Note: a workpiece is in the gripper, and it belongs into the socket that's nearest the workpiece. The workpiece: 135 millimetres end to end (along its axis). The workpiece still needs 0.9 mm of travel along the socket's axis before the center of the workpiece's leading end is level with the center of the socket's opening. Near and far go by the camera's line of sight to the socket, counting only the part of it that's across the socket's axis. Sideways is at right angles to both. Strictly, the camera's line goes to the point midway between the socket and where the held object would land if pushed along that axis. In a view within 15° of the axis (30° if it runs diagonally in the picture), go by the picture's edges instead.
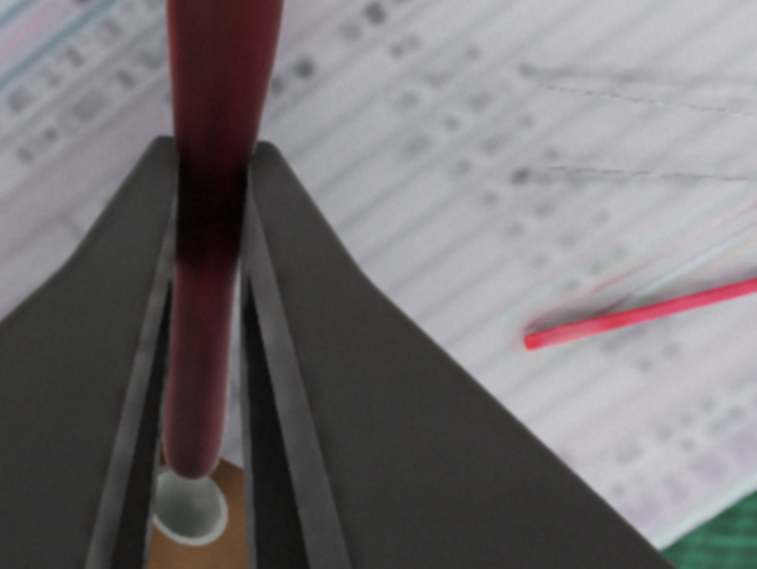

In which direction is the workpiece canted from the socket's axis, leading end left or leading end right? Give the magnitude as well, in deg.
right, 16°
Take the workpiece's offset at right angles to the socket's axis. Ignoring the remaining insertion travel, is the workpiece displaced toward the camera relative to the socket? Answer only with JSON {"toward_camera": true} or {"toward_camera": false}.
{"toward_camera": false}
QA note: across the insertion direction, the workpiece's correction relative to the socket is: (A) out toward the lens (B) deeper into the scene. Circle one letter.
A
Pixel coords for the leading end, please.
(191, 465)
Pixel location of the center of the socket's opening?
(185, 503)
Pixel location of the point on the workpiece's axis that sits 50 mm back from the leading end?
(208, 229)
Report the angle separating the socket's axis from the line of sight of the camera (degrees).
33°
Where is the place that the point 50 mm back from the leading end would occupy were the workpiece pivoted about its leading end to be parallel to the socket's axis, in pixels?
(343, 252)
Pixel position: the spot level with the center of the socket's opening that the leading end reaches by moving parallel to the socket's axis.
(188, 469)
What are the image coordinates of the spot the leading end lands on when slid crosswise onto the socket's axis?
(188, 500)
